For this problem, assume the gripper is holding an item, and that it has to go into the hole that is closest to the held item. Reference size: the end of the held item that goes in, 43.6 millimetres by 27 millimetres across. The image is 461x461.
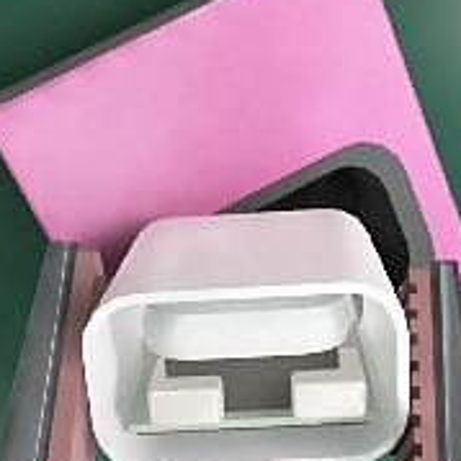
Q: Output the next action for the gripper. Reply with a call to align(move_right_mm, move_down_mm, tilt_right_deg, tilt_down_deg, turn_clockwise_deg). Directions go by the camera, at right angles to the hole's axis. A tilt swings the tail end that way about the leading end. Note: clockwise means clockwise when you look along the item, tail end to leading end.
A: align(10.6, 0.8, 15, -2, -21)

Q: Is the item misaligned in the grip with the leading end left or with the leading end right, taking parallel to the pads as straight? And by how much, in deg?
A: 0 degrees

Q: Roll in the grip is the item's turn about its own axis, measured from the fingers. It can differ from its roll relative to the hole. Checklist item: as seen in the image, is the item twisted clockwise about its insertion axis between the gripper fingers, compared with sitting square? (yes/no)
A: No

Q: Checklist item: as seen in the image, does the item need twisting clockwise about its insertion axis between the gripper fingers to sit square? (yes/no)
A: Yes
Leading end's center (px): (252, 281)
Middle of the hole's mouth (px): (295, 270)
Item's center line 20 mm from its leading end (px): (250, 318)
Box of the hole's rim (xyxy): [175, 166, 409, 370]
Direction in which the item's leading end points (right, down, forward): [0.01, -0.36, 0.93]
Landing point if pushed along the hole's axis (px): (242, 270)
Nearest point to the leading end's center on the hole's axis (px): (307, 281)
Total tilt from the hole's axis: 15 degrees
